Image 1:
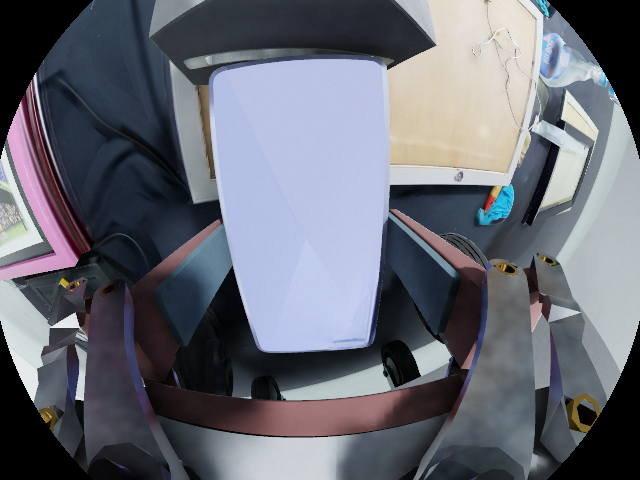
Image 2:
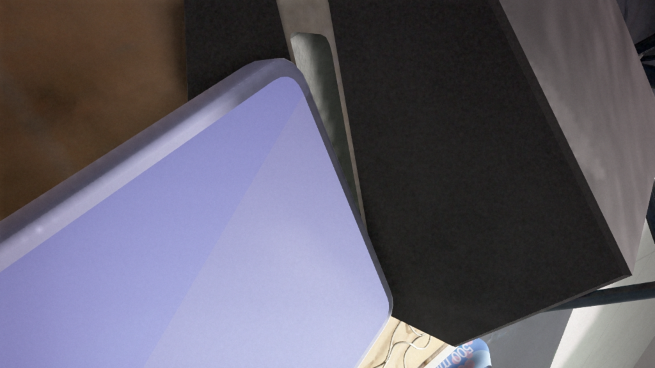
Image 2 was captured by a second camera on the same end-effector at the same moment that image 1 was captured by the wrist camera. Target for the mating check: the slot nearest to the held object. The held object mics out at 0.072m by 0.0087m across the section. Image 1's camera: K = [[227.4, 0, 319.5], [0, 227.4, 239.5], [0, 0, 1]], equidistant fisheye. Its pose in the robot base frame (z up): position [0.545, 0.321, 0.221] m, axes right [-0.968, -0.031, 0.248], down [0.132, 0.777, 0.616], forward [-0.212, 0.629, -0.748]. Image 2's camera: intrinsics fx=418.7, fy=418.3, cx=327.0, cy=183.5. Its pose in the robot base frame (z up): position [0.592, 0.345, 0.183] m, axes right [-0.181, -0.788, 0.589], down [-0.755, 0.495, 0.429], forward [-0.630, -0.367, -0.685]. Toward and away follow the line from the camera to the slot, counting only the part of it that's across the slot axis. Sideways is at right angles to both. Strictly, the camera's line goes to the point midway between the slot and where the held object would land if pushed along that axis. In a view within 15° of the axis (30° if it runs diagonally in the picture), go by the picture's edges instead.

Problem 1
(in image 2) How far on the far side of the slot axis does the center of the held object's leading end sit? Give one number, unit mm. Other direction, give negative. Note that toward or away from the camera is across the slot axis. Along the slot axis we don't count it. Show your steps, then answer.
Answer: Image 2: leading end at (344, 200), slot at (339, 184)
Image 1: leading end at (296, 58), slot at (294, 53)
Let g be the gap along the axis, d the offset away from image 2's camera, and s the offset to the right in image 2
s ≈ 3.3 mm
In image 2 it looks 2.0 mm out along the axis: 0.82 g + 0.57 d - 0.01 s = 2.0
In image 1 it looks 0.7 mm across the axis (right is positive): 0.68 d + 0.73 s = 0.7
Solving: g = 4.2 mm, d = -2.5 mm
Answer: -2.5

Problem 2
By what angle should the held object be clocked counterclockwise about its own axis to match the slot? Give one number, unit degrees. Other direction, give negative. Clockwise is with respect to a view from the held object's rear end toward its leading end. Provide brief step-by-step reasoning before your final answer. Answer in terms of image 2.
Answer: Across its leading end, its midline runs from (285, 58) to (384, 298)
Matched to the slot, that would run from (313, 59) to (363, 289)
So it's rolled about 12° counterclockwise
Answer: -12

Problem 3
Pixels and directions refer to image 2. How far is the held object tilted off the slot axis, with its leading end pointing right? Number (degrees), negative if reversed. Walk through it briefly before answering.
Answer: Leading end at (344, 200)
30 mm back along its center line: (251, 300)
If it were straight, that would be at (255, 301)
The difference has a component of 3.6 px left
At about 5.39 px/mm, that's 3.6 / 5.39 = 0.7 mm
Its rear end leans asin(0.7 / 30) = 1° that way, so its leading end points right
Answer: 1

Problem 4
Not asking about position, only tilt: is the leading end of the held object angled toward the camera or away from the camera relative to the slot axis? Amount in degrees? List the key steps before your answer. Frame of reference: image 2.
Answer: If it were straight, the held object would be seen about 56° from end-on
It's seen about 58° from end-on
Its rear end leans 58 - 56 = 2° away from the camera, so its leading end points toward the camera
Answer: 2° toward
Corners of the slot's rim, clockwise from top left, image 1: (204, 56), (377, 57), (368, 63), (208, 65)
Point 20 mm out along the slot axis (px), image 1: (295, 95)
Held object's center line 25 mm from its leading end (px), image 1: (298, 114)
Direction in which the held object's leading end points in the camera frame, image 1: [-0.04, -0.91, -0.40]
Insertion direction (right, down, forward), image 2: [0.57, -0.60, 0.56]
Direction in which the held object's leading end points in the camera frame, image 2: [0.60, -0.60, 0.53]
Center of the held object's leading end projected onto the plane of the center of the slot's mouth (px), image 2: (354, 189)
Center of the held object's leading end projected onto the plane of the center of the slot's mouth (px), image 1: (295, 49)
